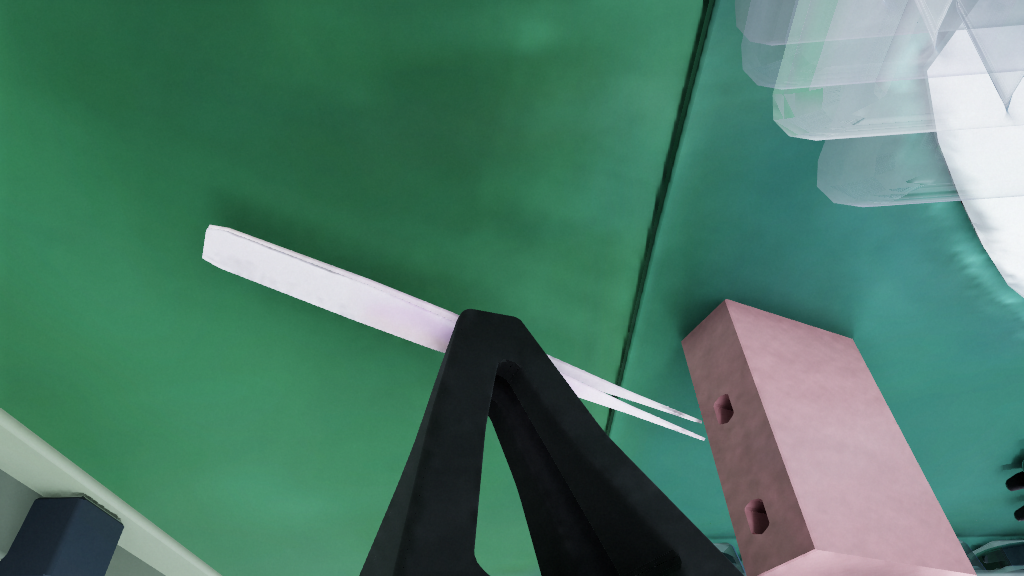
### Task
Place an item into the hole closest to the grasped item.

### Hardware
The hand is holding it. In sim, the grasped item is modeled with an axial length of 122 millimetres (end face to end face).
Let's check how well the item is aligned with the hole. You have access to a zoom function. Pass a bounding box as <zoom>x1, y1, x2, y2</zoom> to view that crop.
<zoom>590, 360, 750, 520</zoom>
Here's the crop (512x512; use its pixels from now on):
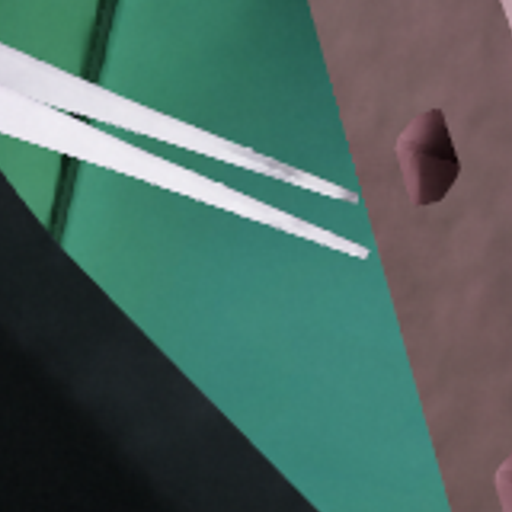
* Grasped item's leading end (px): x=359, y=225
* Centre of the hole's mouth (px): x=427, y=158
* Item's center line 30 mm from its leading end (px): x=29, y=99
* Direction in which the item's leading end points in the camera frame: [0.90, 0.37, 0.24]
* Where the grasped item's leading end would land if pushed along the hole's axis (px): x=427, y=240
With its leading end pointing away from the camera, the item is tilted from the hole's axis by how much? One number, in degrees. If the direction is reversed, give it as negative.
-3.9
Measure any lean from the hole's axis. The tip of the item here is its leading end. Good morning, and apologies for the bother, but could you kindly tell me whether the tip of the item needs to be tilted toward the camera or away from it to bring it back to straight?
Away
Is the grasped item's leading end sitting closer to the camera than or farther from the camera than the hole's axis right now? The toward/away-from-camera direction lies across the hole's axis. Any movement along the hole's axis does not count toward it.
Closer
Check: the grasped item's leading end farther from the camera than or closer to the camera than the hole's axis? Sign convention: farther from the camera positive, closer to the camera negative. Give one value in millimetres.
-2
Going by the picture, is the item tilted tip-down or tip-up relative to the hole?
tip-down
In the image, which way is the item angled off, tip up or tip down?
Tip down
